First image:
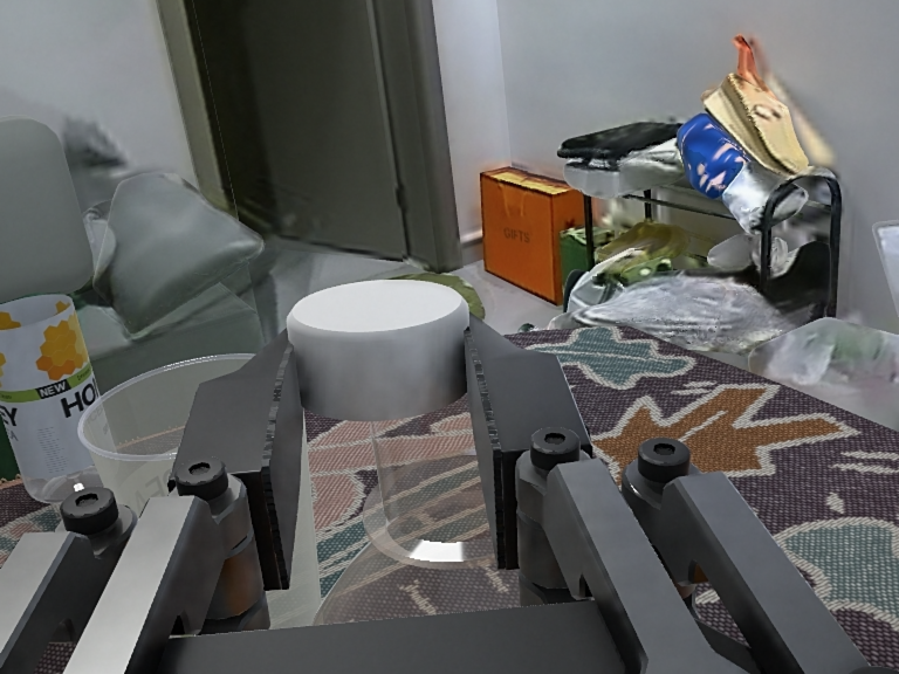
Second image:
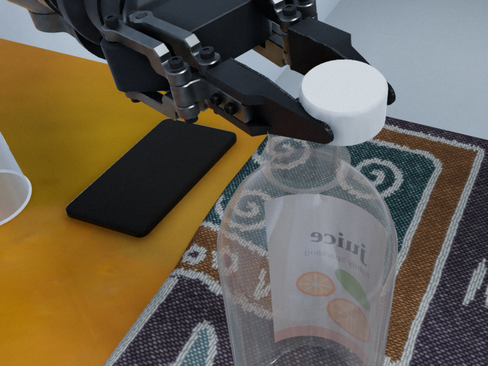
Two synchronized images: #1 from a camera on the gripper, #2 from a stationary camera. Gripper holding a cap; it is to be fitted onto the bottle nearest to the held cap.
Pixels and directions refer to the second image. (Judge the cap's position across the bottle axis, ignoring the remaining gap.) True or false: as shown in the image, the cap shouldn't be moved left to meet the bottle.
False

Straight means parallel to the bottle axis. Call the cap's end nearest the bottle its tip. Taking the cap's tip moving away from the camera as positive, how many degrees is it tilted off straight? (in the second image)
4.7°

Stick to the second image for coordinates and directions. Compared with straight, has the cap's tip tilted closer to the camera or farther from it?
Farther from the camera.
